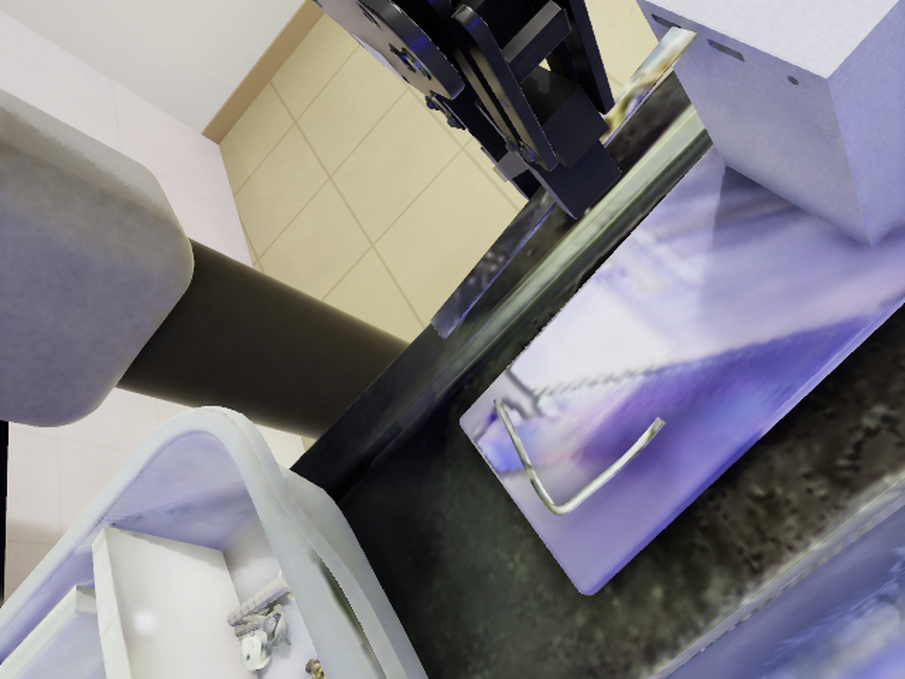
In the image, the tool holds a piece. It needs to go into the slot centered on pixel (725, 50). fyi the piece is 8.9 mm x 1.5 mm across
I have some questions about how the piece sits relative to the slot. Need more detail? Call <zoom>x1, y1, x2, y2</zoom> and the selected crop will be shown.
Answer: <zoom>570, 0, 770, 200</zoom>
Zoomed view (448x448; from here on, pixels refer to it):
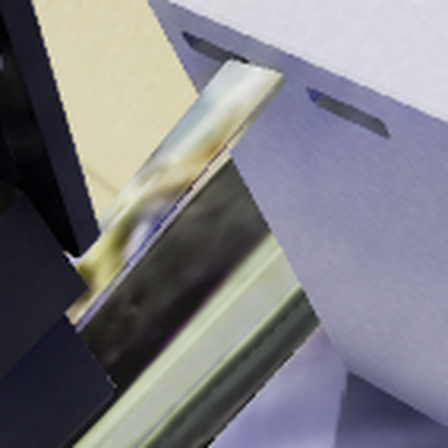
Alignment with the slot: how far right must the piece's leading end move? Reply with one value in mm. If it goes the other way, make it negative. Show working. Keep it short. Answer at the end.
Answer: Leading end at (258, 69), slot at (347, 112)
Gap along the axis ≈ 1.1 mm
Pushed straight in, it lands at (265, 60)
Its miss has a component of 95.8 px left
Scale that way ≈ 9.69 px/mm
Offset = 95.8 / 9.69 = 9.9 mm
Final answer: +9.9
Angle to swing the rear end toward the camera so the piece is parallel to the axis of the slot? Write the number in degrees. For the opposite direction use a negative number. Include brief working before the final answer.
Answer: Leading end at (258, 69)
20 mm back along its center line: (128, 226)
If it were straight, that would be at (127, 224)
The difference has a component of 0.2 px toward the camera
At about 2.17 px/mm, that's 0.2 / 2.17 = 0.1 mm
Its rear end leans asin(0.1 / 20) = 0° that way
Final answer: 0
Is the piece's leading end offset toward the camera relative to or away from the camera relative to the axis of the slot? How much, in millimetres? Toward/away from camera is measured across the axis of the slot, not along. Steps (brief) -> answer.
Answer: Leading end at (258, 69), slot at (347, 112)
Gap along the axis ≈ 1.1 mm
Pushed straight in, it lands at (265, 60)
Its miss has a component of 14.3 px away from the camera
Scale that way ≈ 3.61 px/mm
Offset = 14.3 / 3.61 = 4.0 mm
Final answer: away, 4.0 mm
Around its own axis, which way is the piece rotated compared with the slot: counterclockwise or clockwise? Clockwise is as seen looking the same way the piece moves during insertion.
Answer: counterclockwise
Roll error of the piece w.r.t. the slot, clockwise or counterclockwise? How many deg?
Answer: counterclockwise, 12°
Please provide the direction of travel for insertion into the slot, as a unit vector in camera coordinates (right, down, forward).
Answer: [0.64, -0.74, -0.19]
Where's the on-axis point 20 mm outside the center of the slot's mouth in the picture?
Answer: (210, 271)
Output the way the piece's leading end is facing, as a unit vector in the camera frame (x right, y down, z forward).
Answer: [0.63, -0.75, -0.19]
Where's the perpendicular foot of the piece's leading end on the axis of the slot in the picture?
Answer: (339, 121)
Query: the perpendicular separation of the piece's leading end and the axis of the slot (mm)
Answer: 10.6 mm
